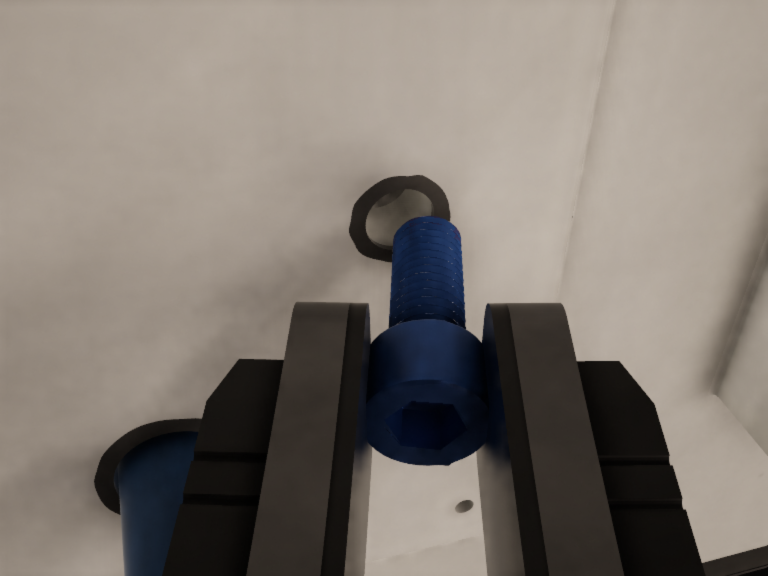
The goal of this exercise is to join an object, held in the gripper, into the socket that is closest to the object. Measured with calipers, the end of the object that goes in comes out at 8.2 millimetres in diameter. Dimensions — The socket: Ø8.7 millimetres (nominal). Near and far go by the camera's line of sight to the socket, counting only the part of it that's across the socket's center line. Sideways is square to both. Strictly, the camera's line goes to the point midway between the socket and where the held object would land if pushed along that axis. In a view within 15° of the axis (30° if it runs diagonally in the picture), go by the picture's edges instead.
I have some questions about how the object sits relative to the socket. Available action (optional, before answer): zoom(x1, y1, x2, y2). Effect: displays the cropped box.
zoom(320, 100, 650, 430)
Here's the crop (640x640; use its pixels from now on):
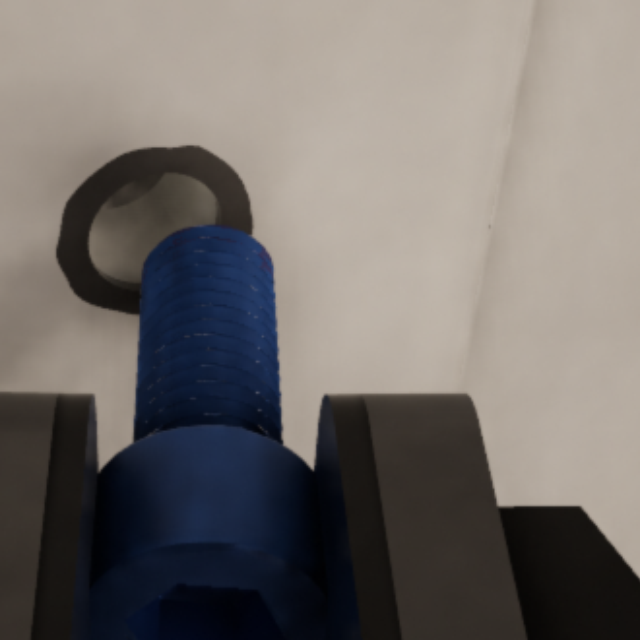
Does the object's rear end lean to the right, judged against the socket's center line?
no
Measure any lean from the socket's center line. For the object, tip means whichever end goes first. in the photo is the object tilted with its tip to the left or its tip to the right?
right
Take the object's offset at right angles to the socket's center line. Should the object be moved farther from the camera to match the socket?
No
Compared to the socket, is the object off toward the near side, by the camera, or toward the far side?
Toward the far side, 1 mm.
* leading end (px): [207, 272]
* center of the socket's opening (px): [155, 233]
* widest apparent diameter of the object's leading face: 132 px
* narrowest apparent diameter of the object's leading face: 104 px
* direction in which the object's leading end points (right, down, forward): [0.04, -0.65, 0.76]
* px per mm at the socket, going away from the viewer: 12.5
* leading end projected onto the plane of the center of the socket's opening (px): [185, 234]
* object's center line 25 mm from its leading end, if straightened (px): [367, 549]
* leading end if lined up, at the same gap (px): [176, 271]
